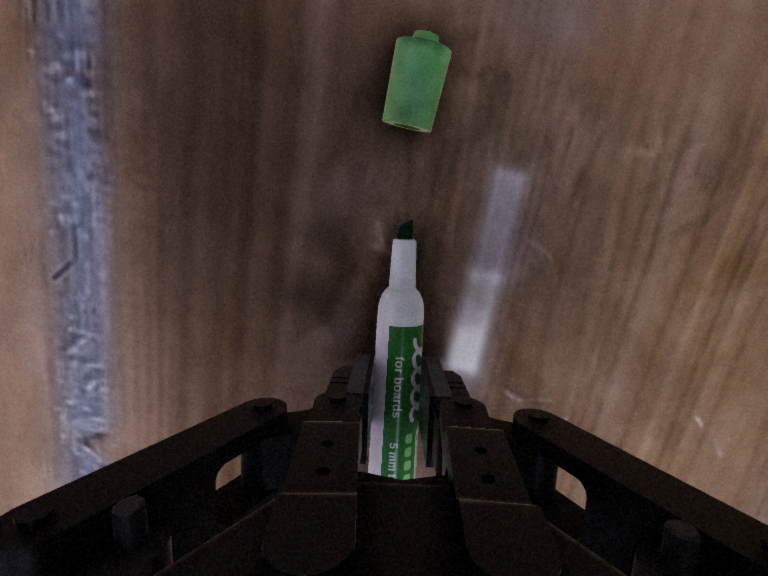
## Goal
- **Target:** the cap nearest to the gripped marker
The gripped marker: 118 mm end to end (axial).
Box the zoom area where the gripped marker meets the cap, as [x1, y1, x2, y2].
[320, 90, 580, 350]
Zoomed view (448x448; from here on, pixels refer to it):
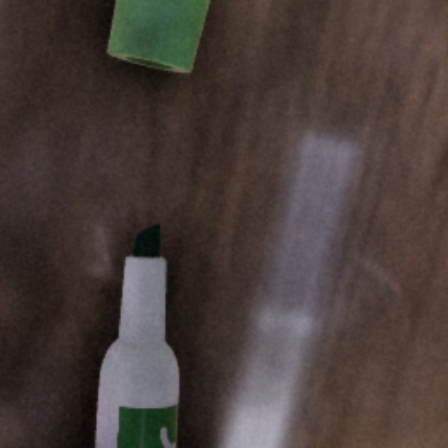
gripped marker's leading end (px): (152, 223)
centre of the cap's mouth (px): (149, 63)
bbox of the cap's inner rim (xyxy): [123, 56, 174, 69]
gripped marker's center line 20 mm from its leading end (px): (146, 325)
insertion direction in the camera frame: [0.21, -0.94, -0.28]
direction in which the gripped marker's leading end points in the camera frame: [0.05, -0.99, -0.15]
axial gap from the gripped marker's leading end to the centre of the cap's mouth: 28.4 mm
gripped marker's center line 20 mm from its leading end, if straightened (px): (129, 320)
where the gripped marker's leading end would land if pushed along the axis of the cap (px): (187, 72)
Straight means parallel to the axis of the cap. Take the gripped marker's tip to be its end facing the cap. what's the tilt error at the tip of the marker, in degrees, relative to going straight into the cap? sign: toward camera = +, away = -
-7.4°
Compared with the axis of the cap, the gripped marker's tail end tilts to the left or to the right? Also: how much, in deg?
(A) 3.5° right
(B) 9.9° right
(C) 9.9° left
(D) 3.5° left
B
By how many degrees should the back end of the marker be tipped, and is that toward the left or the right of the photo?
9.9°, toward the left.
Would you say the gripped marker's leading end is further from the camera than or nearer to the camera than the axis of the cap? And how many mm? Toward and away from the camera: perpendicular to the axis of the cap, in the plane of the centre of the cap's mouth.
Hard to tell from this view: probably between 5.0 mm nearer and 9.0 mm further. A closer look or another angle would help.
